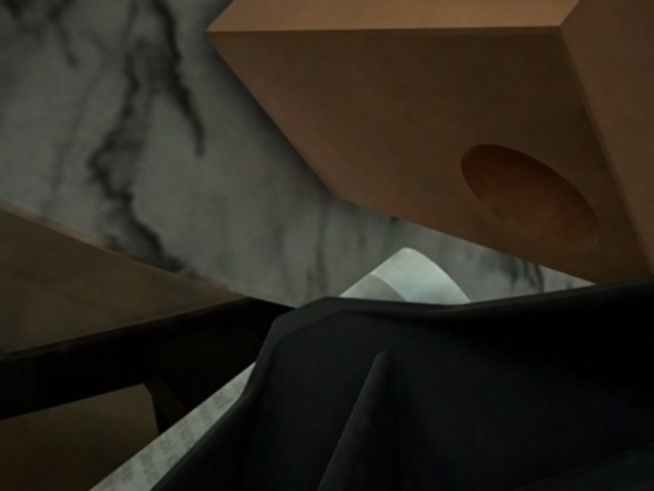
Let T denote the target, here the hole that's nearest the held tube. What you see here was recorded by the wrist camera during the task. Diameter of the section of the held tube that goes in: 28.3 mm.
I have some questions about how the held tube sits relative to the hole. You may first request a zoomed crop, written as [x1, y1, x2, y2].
[280, 80, 630, 430]
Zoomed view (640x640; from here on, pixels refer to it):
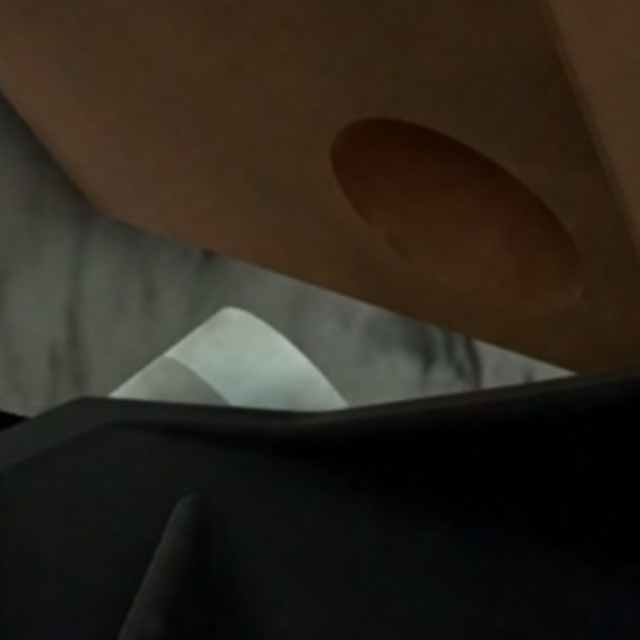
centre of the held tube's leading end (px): (300, 410)
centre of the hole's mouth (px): (449, 219)
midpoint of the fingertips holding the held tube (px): (109, 515)
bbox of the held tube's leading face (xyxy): [217, 307, 393, 512]
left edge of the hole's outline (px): (332, 139)
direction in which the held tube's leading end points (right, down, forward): [0.79, -0.59, 0.20]
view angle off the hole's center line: 64°
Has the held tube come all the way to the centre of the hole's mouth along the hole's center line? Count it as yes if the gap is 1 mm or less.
no
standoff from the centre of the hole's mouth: 25.2 mm
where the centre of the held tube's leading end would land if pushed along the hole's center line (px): (429, 239)
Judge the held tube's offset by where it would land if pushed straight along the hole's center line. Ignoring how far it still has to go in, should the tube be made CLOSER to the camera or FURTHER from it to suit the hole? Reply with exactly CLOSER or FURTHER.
CLOSER
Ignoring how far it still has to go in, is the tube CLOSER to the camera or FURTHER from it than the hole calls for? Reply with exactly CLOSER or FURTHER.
FURTHER
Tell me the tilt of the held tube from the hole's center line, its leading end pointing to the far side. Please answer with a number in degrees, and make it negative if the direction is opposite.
2
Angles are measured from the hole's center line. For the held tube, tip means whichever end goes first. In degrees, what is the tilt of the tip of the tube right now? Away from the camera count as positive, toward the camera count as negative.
+2°
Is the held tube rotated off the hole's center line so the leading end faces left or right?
right
